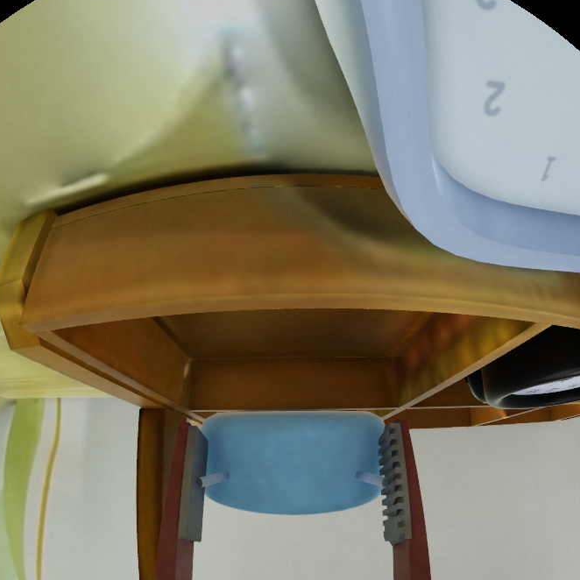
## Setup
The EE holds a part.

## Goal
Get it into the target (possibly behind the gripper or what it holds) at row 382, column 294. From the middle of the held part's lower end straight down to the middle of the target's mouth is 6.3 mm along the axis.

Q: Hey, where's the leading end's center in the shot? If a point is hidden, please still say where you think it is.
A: (293, 413)
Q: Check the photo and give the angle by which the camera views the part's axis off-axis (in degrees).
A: 88.8 degrees
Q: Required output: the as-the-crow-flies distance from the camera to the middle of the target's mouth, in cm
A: 12.2 cm
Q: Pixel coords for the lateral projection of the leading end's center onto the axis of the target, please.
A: (294, 399)
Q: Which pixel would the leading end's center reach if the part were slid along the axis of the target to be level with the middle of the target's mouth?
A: (293, 400)
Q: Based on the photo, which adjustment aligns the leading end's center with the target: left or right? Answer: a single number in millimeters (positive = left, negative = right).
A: -0.6
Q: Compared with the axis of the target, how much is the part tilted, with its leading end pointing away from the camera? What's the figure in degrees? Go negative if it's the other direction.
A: -7.8
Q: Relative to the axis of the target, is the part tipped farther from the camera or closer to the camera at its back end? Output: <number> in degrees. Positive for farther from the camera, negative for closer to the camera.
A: 7.8
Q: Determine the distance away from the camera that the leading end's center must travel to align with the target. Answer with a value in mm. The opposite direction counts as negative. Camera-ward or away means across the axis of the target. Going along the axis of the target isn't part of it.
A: -33.2
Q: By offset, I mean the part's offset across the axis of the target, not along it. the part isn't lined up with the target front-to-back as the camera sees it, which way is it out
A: back, away from the camera
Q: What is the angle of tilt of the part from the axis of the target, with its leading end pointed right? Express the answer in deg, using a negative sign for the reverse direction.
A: 0.2
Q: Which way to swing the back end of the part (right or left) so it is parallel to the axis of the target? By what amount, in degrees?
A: right, 0.2 degrees
